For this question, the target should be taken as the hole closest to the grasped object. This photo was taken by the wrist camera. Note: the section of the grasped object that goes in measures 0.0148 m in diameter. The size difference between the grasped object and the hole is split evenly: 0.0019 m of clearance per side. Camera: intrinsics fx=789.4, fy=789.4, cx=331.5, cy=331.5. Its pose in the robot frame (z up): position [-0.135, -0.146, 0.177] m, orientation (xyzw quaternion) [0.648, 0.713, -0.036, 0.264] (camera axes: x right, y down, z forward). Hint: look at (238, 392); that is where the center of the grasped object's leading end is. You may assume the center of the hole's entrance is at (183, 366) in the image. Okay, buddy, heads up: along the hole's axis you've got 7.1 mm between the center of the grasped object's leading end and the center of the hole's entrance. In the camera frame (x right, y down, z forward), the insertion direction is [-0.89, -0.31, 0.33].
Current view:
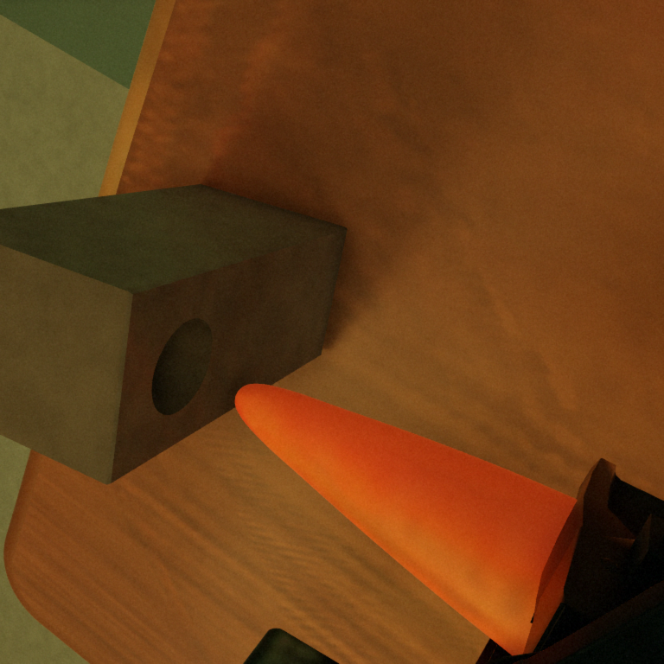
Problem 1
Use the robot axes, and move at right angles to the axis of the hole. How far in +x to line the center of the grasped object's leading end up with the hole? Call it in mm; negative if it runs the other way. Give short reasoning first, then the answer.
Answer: Move down in the image ≈ -0.8 mm, along [0.84, -0.14, 0.52]
Move away from the camera ≈ -10.8 mm, along [0.51, -0.09, -0.85]
x: -0.8 × 0.84 + -10.8 × 0.51 = -6.2 mm
Answer: -6.2
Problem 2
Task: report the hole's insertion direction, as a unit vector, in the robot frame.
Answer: [-0.17, -0.99, 0.00]
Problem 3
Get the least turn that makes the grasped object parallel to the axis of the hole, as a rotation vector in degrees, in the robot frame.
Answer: [-3, 1, 8]
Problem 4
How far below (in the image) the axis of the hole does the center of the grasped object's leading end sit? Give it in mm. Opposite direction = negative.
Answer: 0.8
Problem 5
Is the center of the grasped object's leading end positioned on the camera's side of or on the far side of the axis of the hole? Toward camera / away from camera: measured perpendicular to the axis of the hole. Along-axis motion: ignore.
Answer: Far side
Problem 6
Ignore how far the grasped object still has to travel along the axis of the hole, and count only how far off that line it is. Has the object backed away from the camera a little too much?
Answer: Yes
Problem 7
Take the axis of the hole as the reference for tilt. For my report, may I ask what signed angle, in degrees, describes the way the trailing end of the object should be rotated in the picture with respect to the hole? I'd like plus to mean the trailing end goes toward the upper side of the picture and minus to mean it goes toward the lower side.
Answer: +8°
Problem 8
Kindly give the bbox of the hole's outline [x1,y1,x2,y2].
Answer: [151, 318, 212, 414]
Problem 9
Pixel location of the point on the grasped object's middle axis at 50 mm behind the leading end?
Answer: (470, 530)
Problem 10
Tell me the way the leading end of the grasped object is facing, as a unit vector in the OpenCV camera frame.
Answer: [-0.83, -0.45, 0.33]
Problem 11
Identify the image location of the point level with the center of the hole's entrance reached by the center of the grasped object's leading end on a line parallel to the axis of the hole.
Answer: (207, 380)
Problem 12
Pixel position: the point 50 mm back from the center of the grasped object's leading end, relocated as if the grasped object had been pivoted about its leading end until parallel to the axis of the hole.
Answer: (487, 491)
